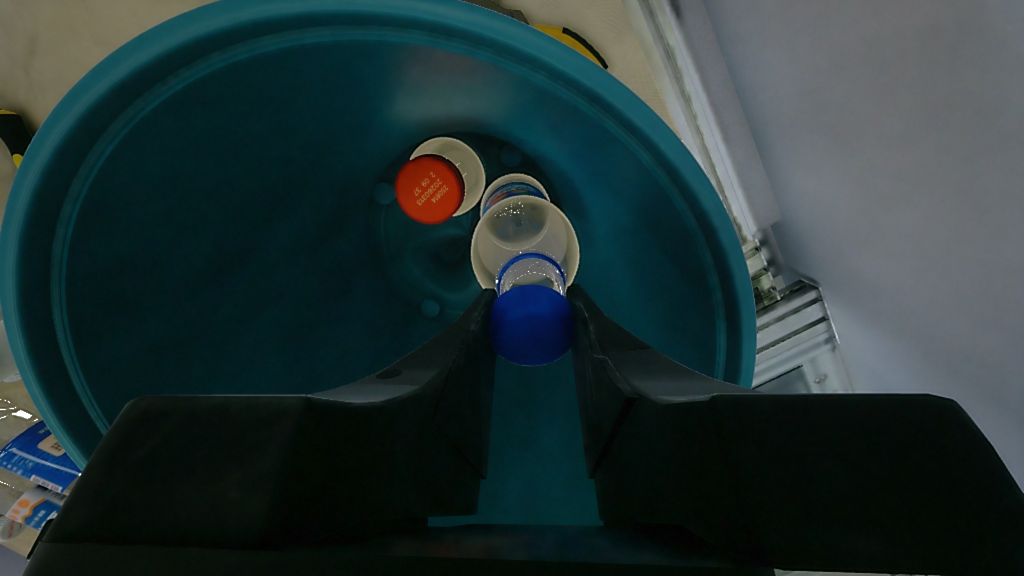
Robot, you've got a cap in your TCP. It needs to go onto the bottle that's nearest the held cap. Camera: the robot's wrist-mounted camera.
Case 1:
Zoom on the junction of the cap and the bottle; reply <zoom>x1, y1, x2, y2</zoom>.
<zoom>450, 220, 600, 370</zoom>
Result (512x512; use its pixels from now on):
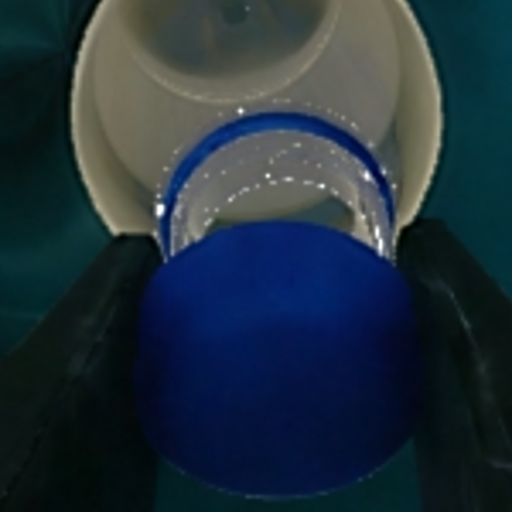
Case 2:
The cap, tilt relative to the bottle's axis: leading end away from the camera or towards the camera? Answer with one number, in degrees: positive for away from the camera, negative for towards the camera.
-16
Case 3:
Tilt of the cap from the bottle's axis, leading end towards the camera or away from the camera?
towards
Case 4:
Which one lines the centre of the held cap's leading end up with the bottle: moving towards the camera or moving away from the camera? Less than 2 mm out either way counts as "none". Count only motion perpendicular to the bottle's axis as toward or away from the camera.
none
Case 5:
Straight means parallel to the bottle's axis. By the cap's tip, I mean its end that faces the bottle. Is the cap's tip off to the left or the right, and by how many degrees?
The right, 6°
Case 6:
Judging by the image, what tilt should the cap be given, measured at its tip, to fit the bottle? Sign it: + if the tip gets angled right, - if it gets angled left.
-6°
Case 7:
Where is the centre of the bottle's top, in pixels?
(285, 267)
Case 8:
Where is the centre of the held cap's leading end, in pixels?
(276, 327)
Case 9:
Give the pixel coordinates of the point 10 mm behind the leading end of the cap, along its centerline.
(278, 394)
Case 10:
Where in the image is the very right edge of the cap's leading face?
(416, 311)
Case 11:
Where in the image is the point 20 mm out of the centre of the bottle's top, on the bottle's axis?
(301, 344)
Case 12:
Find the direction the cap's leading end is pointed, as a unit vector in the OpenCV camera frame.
[0.02, -0.63, 0.77]
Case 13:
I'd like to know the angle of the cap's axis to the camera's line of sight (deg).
44°
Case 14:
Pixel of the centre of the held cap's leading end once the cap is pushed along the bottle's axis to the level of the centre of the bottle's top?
(267, 272)
